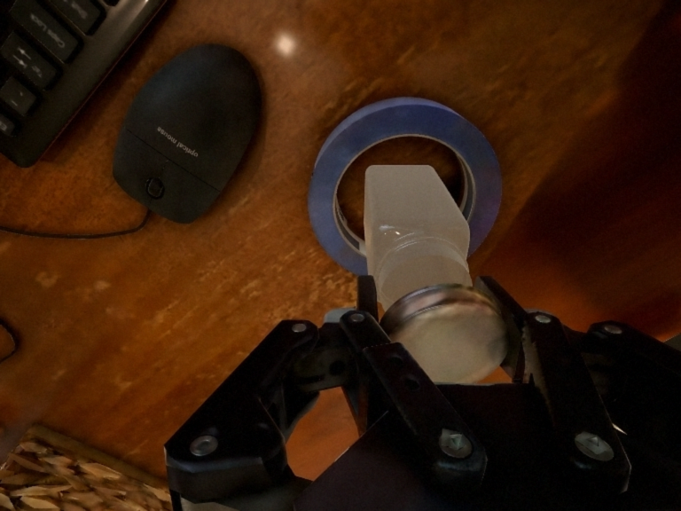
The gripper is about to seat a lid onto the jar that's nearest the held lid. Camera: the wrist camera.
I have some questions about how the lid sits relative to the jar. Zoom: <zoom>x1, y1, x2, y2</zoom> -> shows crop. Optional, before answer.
<zoom>340, 230, 530, 420</zoom>
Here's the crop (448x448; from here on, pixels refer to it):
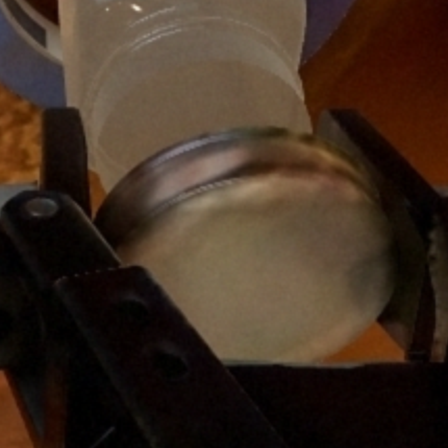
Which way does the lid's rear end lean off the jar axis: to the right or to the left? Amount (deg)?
right, 1°
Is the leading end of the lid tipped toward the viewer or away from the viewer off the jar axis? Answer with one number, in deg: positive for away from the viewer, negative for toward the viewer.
-4
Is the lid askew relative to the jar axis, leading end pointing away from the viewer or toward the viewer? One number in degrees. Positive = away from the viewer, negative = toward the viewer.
-4
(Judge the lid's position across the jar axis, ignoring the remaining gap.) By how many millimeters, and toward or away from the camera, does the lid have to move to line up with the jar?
5.4 mm toward the camera.
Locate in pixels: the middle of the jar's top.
(203,153)
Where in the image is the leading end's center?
(231,238)
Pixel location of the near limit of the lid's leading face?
(200,130)
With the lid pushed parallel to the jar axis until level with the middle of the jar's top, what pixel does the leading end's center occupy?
(213,176)
